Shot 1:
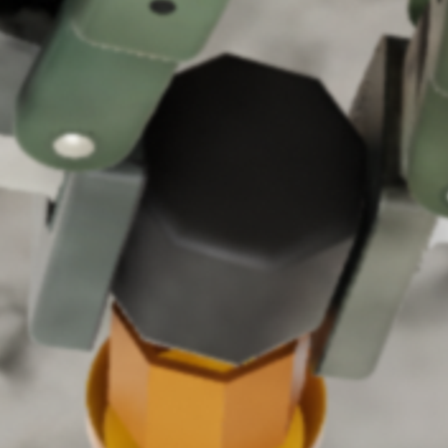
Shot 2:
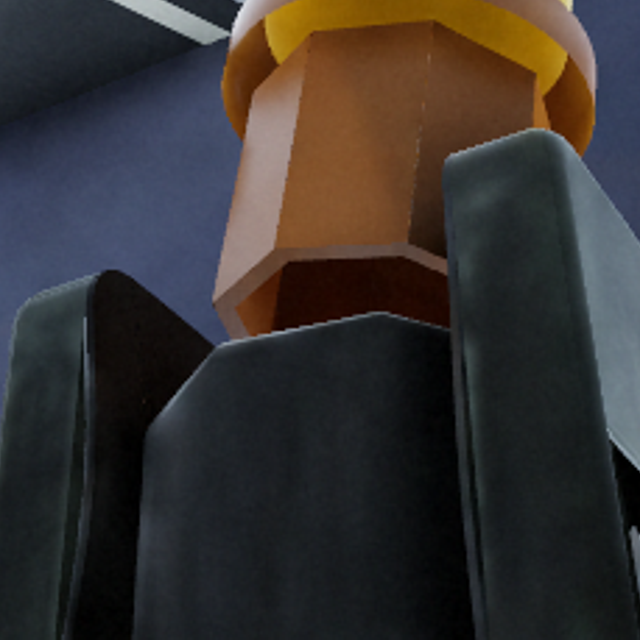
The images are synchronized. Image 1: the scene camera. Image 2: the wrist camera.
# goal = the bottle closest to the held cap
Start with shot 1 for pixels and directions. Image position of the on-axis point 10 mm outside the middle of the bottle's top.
(217, 245)

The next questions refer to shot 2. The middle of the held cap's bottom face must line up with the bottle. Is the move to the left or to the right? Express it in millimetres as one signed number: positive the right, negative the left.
0.5

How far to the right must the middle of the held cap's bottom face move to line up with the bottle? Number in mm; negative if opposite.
0.5

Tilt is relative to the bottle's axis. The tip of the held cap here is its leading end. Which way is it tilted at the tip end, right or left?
left

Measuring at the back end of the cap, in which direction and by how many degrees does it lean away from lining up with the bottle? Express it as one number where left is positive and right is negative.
-8.5°

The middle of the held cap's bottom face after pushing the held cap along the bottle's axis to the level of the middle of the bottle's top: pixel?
(371, 331)

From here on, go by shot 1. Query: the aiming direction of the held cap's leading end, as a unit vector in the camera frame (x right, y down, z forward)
[-0.21, 0.50, 0.84]

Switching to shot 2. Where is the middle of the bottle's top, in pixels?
(378, 333)

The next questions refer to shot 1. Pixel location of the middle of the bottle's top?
(213, 299)

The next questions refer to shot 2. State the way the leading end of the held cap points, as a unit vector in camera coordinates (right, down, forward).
[-0.04, -0.77, 0.64]

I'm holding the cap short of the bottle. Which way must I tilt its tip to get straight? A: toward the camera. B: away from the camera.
A

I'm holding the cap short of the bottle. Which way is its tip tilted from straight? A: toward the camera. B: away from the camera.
B

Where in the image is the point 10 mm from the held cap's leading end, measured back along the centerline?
(366, 564)

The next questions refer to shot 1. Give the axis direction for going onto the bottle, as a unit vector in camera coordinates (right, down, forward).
[-0.07, 0.56, 0.83]

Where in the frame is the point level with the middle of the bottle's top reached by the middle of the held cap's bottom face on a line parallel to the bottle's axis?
(210, 297)

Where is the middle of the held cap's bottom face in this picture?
(212, 263)

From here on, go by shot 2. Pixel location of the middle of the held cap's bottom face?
(360, 416)

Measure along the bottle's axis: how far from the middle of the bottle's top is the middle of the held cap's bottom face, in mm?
6.2 mm

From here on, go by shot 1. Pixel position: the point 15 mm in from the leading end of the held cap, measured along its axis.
(238, 188)

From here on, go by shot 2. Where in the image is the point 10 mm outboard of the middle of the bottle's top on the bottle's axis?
(361, 471)

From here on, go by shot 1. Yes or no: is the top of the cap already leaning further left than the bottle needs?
no

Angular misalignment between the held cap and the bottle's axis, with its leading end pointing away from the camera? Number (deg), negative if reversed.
2.7

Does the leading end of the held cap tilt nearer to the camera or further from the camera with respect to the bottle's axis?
further
